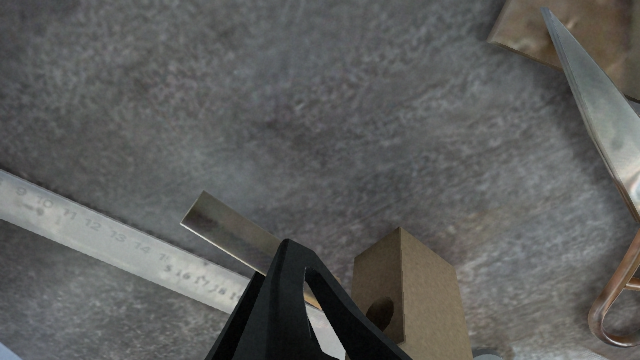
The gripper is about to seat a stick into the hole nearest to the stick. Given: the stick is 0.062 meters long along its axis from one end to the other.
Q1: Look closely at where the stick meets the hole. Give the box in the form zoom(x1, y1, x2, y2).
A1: zoom(210, 130, 440, 360)
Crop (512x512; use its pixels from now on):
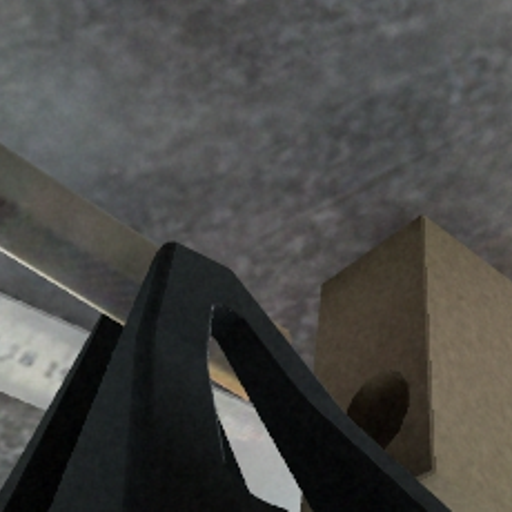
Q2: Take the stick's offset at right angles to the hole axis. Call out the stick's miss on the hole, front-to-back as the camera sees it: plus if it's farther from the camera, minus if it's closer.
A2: +9 mm
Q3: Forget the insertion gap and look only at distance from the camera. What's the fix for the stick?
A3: Move it toward the camera.
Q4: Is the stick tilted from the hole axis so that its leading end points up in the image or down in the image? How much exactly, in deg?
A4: Up, 0.7 degrees
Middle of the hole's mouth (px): [374, 414]
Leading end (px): [266, 364]
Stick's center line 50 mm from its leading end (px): [24, 213]
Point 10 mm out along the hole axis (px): [331, 385]
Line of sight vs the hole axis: 55.7 degrees
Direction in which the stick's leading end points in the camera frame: [0.78, 0.57, 0.27]
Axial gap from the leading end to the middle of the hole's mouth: 18 mm
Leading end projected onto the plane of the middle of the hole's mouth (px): [341, 412]
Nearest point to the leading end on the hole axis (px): [296, 363]
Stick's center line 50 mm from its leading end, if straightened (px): [26, 210]
